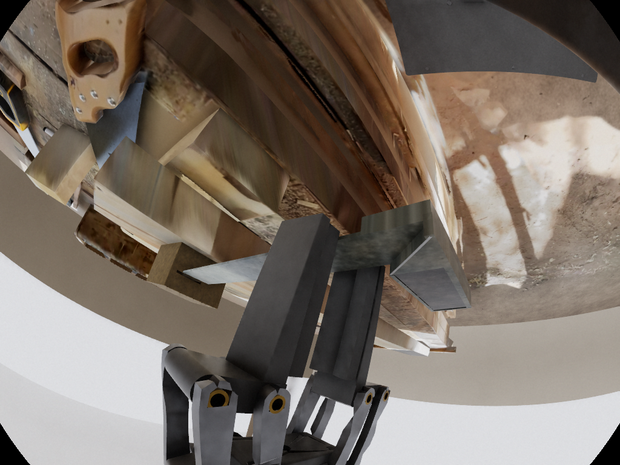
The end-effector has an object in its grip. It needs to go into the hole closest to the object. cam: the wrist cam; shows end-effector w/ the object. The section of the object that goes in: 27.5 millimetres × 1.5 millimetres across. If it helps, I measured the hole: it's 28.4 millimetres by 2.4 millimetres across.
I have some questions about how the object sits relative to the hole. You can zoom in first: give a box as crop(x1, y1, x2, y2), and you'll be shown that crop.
crop(160, 210, 290, 340)
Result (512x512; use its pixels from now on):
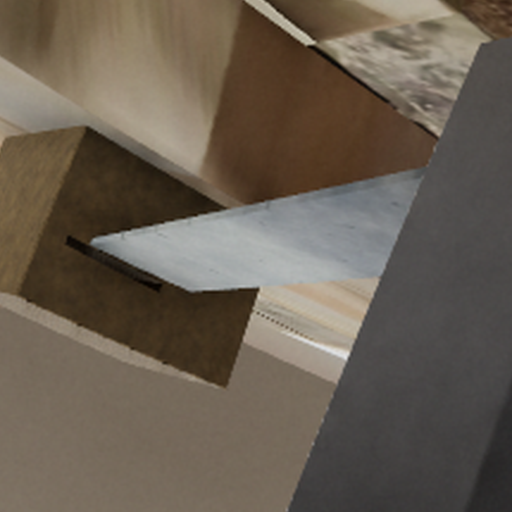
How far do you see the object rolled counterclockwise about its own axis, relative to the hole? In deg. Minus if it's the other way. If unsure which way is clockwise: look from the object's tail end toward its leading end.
0
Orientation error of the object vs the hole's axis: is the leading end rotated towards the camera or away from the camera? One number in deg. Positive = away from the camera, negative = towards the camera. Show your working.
Leading end at x=142, y=266
50 mm back along its center line: x=242, y=252
If it were straight, that would be at x=265, y=278
The difference has a component of 23.2 px towards the camera
At about 4.27 px/mm, that's 23.2 / 4.27 = 5.4 mm
Its tail end leans asin(5.4 / 50) = 6° that way, so its leading end points away from the camera
So: 6
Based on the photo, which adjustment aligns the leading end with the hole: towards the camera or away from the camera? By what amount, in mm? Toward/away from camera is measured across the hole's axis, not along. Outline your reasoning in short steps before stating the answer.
Leading end at x=142, y=266, hole at x=114, y=264
Gap along the axis ≈ 10.8 mm
Pushed straight in, it lands at x=121, y=263
Its miss has a component of 6.3 px away from the camera
Scale that way ≈ 3.63 px/mm
Offset = 6.3 / 3.63 = 1.7 mm
So: Towards, 1.7 mm
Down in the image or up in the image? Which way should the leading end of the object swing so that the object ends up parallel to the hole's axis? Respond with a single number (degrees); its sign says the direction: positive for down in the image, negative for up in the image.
-5
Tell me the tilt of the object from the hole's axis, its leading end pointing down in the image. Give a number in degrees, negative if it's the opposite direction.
5
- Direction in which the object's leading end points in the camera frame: [-0.75, 0.20, 0.64]
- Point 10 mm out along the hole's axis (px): x=133, y=266
